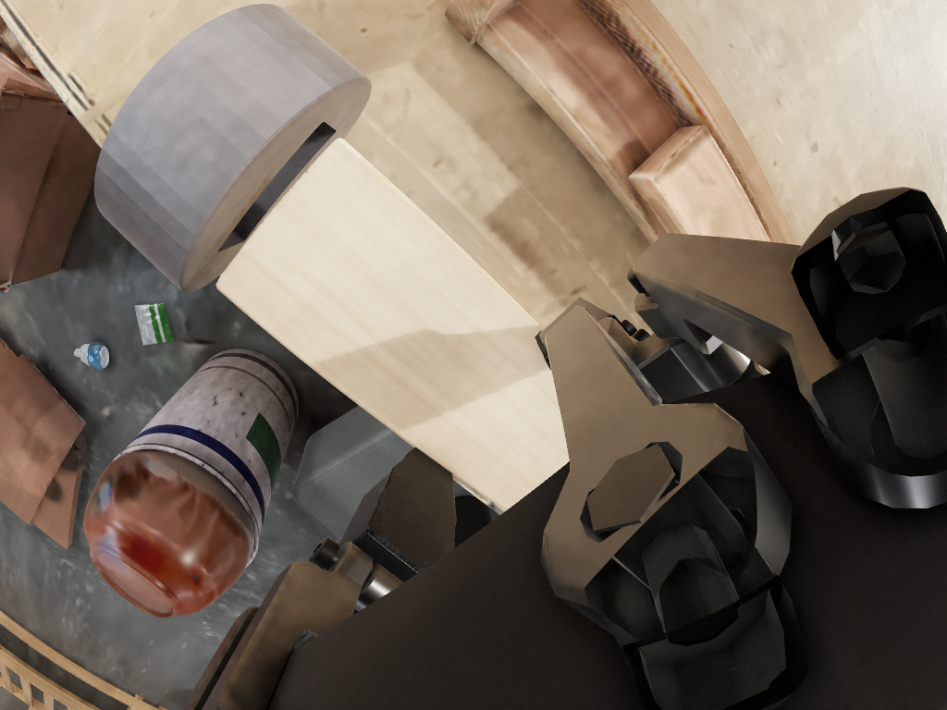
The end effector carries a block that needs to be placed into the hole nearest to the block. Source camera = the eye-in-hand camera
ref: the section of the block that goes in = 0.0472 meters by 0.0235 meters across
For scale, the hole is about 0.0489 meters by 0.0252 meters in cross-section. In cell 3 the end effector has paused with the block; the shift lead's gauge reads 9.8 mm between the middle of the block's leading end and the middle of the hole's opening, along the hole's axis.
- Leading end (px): [280, 211]
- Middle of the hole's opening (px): [277, 186]
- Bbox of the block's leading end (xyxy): [212, 134, 344, 286]
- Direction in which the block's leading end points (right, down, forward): [-0.70, -0.62, -0.35]
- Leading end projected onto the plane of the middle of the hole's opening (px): [254, 188]
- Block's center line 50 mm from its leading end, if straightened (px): [419, 332]

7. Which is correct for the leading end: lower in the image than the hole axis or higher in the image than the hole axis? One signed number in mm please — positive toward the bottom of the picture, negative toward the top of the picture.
5

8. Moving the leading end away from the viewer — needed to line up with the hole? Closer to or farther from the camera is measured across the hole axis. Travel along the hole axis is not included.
Yes

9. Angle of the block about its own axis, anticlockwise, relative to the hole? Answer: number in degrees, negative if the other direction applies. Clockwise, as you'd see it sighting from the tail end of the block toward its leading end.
-6.5

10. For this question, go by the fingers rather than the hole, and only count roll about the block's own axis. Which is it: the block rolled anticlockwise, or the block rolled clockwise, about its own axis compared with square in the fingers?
Clockwise
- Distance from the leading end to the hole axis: 23 mm
